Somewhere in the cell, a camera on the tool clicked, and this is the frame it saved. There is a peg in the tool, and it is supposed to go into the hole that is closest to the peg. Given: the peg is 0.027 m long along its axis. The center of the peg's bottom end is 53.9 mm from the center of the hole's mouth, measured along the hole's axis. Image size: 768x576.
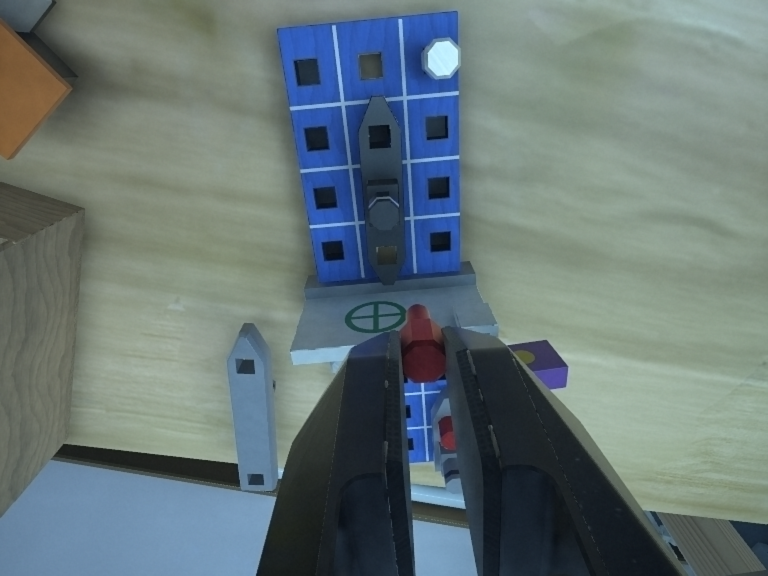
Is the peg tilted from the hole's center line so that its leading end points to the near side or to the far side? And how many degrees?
3.7° to the far side

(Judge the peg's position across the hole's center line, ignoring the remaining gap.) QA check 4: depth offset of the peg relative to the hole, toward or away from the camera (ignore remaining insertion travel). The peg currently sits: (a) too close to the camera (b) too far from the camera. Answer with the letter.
a
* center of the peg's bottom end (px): (416, 310)
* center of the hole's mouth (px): (386, 255)
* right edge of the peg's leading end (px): (426, 309)
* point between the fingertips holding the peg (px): (420, 337)
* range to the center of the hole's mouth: 17.3 cm
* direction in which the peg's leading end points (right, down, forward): [0.01, -0.39, 0.92]
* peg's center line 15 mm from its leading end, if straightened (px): (421, 340)
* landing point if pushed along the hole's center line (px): (405, 241)
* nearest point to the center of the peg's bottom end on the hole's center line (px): (390, 328)
